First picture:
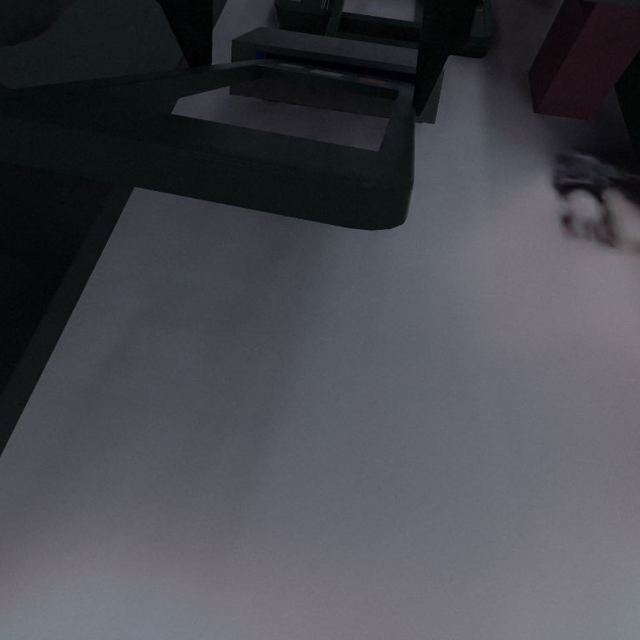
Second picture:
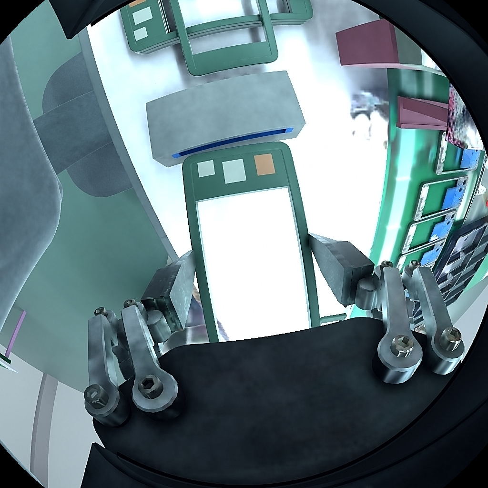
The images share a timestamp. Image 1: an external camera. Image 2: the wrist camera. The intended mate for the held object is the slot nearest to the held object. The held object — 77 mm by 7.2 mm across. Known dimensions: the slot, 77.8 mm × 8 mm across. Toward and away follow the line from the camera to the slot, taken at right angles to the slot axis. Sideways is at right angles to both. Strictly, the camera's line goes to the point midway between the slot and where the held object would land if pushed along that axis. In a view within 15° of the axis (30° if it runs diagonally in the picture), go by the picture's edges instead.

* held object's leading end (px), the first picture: (339, 77)
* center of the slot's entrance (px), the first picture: (340, 71)
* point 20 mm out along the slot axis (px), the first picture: (335, 81)
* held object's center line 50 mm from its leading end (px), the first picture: (318, 88)
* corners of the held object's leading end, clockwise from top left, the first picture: (273, 59), (408, 82), (405, 96), (271, 73)
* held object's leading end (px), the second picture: (234, 148)
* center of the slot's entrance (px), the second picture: (232, 140)
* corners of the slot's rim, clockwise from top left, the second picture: (178, 153), (286, 128), (284, 132), (181, 156)
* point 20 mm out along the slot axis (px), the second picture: (238, 166)
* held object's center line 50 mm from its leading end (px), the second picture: (246, 216)
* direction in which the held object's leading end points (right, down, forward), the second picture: [-0.16, -0.99, 0.04]
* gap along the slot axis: 5.5 mm
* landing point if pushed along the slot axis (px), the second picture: (233, 141)
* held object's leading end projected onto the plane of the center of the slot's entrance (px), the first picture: (340, 75)

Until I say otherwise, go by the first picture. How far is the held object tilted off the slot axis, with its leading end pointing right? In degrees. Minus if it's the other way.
6

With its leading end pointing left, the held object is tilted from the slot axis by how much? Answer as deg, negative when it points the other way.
-6

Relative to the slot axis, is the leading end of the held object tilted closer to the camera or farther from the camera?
farther

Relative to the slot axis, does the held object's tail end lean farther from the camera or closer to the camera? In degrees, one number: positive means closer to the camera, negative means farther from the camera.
7

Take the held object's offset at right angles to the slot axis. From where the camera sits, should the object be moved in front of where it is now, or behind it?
in front
